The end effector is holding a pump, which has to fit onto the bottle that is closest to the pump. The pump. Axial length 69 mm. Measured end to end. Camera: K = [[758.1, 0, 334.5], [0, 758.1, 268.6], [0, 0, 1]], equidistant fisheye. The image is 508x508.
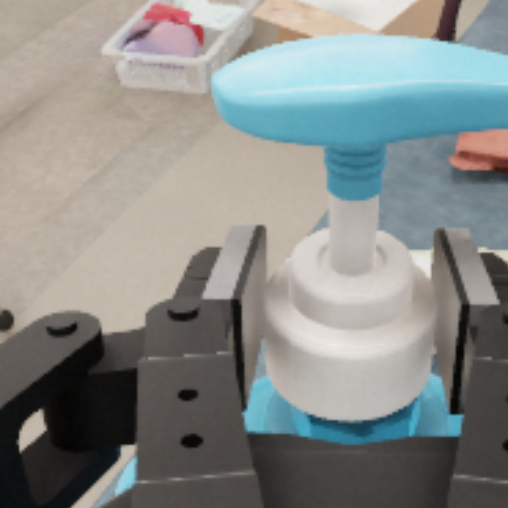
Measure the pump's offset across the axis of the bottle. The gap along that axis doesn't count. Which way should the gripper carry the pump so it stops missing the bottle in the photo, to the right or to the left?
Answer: It should carry it to the right.

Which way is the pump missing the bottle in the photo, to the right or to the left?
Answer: It's missing it to the left.

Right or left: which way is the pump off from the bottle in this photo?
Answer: It's off to the left.

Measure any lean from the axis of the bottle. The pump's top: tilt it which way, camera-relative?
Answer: Toward the camera.

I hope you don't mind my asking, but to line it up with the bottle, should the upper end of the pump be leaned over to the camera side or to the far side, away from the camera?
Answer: Camera side

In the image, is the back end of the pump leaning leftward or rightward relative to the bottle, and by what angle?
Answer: Rightward, 1.7°

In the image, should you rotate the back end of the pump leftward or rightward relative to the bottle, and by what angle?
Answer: Leftward, 1.7°

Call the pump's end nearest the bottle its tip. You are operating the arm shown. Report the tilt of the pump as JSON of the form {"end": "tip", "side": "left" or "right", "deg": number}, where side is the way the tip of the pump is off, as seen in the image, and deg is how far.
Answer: {"end": "tip", "side": "left", "deg": 1.7}
